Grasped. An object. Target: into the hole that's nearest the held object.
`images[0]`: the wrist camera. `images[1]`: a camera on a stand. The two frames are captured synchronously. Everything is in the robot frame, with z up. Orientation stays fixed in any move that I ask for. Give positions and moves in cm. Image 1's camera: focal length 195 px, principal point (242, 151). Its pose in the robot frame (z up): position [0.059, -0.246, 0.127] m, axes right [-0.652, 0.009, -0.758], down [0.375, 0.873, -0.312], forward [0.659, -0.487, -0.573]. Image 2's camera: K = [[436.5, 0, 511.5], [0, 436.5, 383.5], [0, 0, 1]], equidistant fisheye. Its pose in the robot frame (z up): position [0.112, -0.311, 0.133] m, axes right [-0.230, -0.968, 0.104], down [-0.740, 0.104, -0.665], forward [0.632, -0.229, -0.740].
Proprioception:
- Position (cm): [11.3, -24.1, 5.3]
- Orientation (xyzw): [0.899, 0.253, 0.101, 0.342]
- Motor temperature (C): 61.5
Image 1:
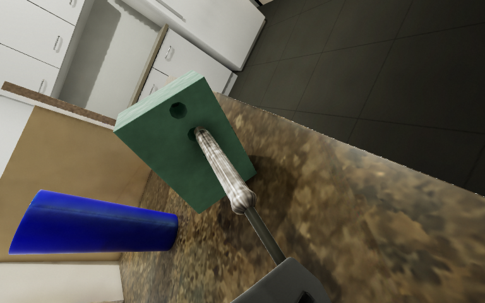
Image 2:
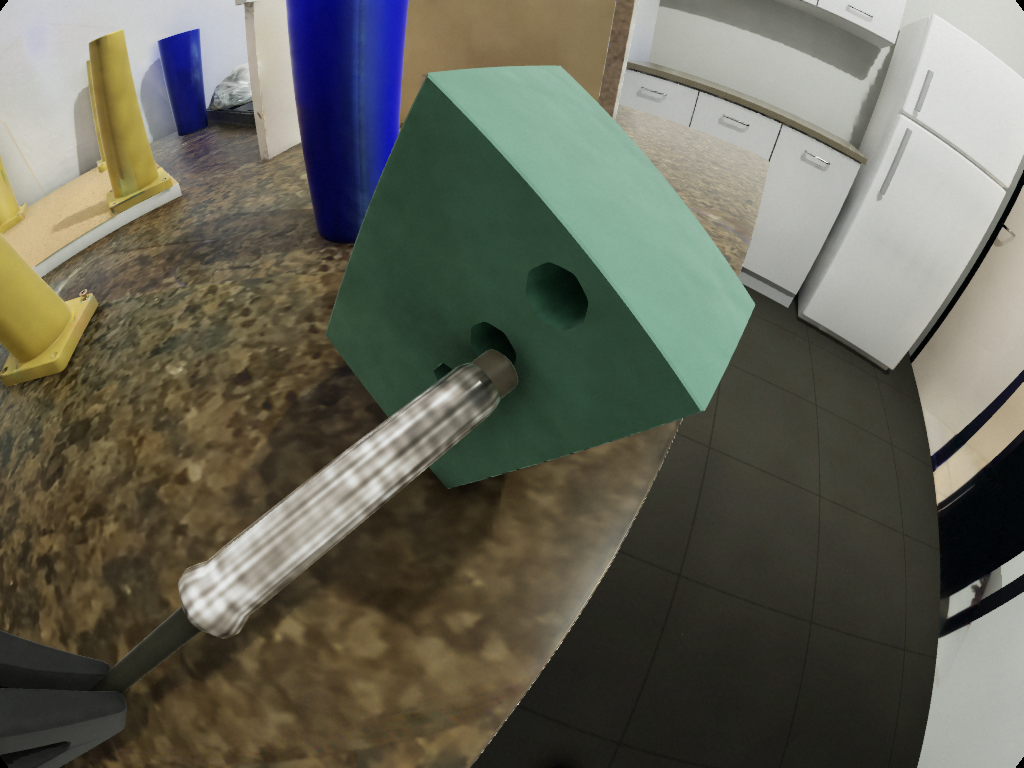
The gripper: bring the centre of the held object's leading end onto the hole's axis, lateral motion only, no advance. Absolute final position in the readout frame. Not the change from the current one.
[11.6, -23.8, 5.3]
